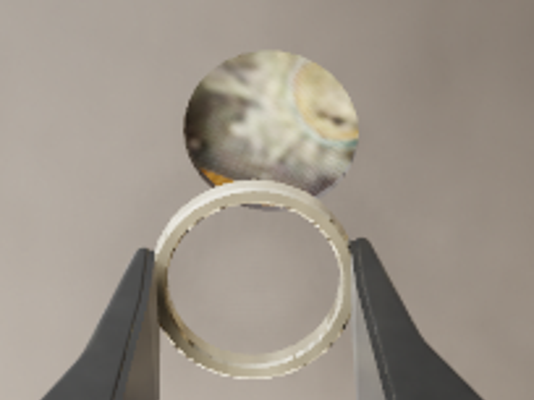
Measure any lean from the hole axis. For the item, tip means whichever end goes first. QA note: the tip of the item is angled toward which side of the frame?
Left

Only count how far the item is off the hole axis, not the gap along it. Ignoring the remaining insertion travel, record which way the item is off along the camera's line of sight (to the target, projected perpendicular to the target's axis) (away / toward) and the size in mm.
Away, 6.1 mm

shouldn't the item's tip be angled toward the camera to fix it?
yes

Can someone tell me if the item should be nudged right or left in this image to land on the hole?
It should be nudged left.

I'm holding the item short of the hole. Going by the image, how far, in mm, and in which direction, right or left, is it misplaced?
1.6 mm, right
